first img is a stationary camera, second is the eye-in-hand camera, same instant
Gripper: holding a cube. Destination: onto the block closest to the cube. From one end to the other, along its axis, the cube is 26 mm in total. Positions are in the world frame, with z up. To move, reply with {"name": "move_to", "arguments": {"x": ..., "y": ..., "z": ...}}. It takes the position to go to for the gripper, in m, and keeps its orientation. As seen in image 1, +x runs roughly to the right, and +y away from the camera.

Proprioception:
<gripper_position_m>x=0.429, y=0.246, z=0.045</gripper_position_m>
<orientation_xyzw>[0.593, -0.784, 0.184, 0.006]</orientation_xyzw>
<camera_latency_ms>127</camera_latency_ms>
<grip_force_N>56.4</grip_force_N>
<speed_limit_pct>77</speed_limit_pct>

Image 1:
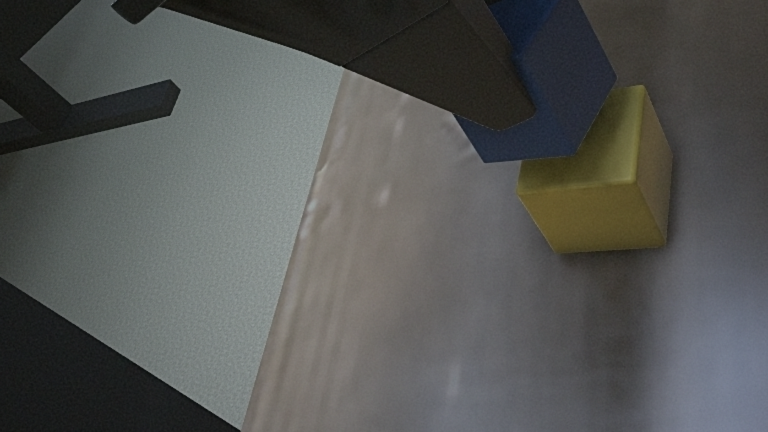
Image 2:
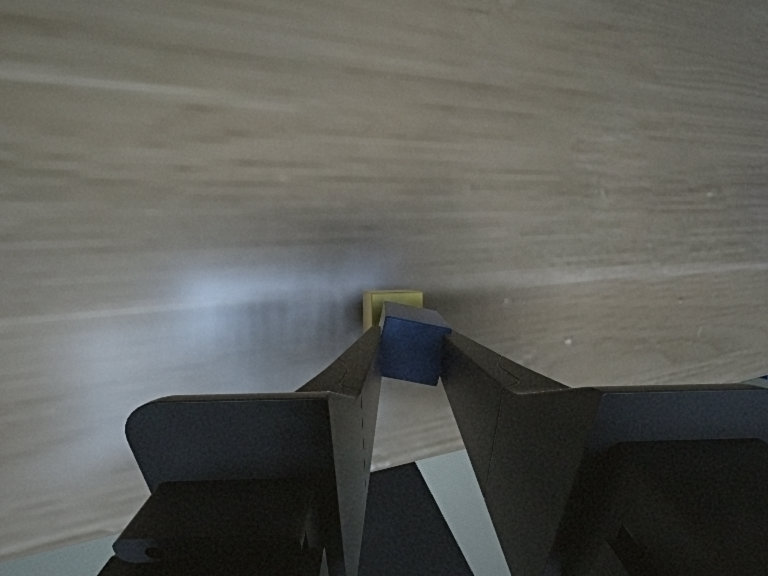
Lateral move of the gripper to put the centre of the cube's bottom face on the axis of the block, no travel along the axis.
{"name": "move_to", "arguments": {"x": 0.433, "y": 0.246, "z": 0.045}}
